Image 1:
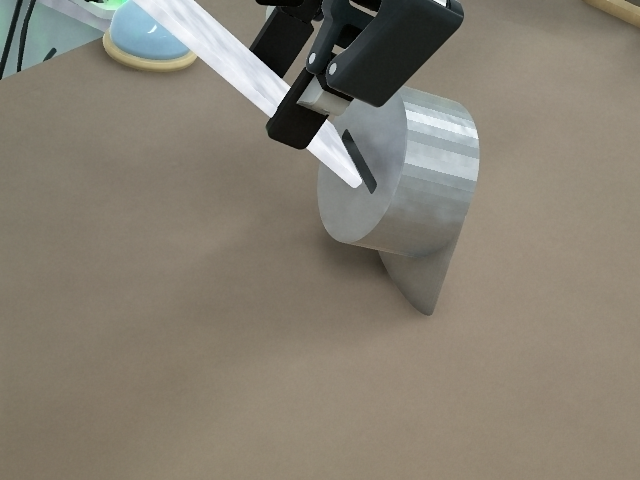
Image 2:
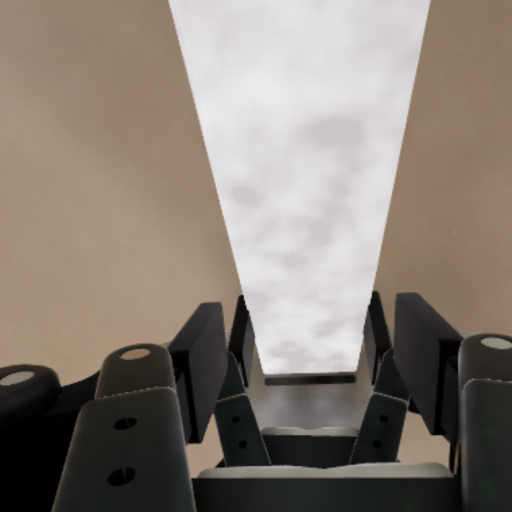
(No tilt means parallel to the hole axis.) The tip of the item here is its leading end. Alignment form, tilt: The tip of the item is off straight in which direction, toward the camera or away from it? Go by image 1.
The tip is off straight by 12° away from the camera.
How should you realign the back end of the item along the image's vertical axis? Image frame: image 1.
Tilt it down
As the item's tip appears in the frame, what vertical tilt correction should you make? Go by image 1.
Tip tilted up
